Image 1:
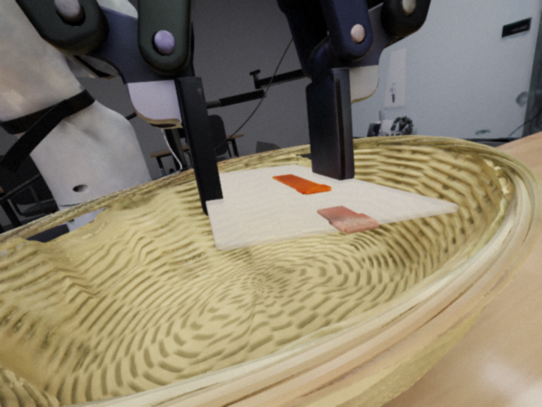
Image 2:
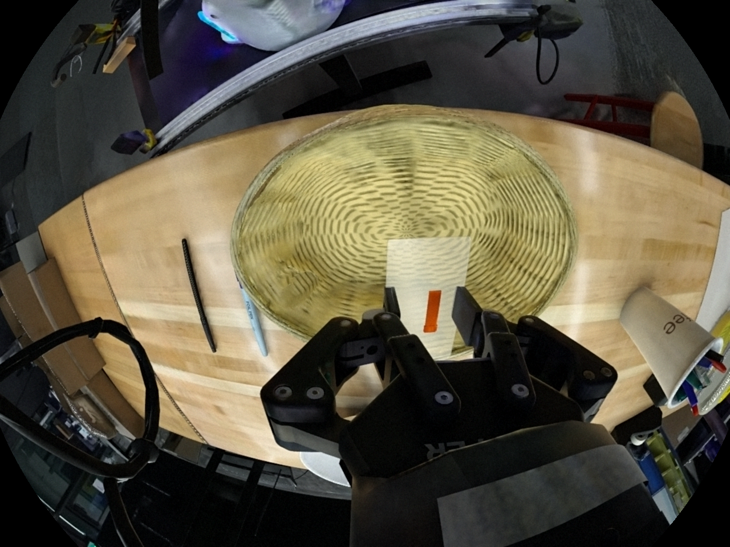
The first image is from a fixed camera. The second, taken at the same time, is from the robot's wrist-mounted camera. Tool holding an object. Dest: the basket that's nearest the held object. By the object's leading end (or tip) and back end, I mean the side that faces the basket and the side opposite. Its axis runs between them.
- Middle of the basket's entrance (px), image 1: (237, 194)
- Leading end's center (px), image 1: (277, 187)
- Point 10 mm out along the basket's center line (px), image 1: (232, 172)
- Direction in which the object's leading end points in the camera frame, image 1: [0.08, 0.96, 0.27]
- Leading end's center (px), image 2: (423, 305)
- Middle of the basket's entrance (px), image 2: (409, 261)
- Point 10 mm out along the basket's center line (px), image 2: (410, 268)
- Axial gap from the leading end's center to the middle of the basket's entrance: 6.6 mm
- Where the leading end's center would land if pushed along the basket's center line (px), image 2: (423, 299)
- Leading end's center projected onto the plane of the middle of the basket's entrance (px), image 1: (280, 205)
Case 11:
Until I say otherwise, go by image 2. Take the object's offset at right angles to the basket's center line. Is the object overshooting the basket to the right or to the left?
right
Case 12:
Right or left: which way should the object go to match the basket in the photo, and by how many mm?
Left, 5.2 mm
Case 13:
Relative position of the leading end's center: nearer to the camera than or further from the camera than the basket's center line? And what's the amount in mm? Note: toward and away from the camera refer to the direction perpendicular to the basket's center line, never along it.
28.2 mm further
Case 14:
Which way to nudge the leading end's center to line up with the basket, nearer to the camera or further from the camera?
Nearer
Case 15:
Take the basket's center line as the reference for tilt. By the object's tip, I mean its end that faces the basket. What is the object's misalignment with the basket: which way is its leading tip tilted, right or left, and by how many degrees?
Left, 8 degrees
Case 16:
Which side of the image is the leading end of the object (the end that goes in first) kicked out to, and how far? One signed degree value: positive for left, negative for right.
8°
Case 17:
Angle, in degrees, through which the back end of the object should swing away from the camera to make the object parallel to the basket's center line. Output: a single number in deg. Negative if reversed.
1
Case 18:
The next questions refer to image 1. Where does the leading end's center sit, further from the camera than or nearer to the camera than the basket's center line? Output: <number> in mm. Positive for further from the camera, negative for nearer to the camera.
-24.1
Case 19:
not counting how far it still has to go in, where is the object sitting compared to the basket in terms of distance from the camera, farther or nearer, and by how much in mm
nearer, 24.1 mm
